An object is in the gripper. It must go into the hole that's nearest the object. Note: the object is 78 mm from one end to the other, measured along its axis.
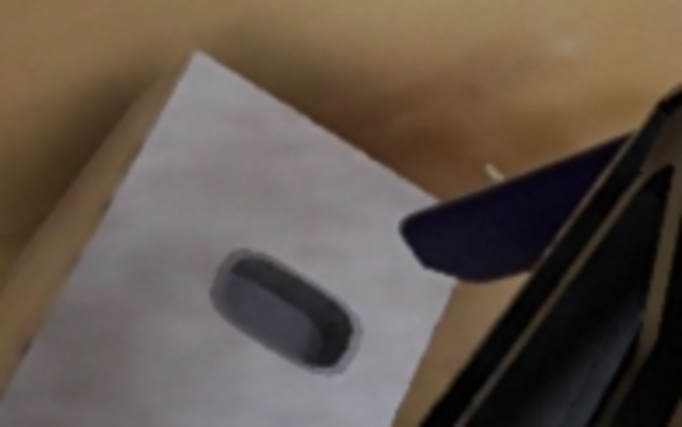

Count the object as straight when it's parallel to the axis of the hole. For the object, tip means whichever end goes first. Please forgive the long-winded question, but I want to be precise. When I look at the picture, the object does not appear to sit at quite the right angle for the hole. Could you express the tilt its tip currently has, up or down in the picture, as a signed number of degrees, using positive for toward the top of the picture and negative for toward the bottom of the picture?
+2°
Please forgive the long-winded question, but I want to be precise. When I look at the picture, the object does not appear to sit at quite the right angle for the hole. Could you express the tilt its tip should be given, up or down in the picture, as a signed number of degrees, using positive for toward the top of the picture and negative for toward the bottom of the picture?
-2°
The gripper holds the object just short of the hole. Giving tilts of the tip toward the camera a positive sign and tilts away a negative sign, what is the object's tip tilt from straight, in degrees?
+4°
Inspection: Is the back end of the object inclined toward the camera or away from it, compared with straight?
The back end is inclined 4° away from the camera.
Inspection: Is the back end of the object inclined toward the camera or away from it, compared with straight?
The back end is inclined 4° away from the camera.
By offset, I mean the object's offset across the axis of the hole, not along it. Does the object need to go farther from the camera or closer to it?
Closer to the camera, by 2.8 mm.
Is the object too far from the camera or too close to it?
Too far from the camera, by 2.8 mm.
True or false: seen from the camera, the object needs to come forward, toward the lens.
True
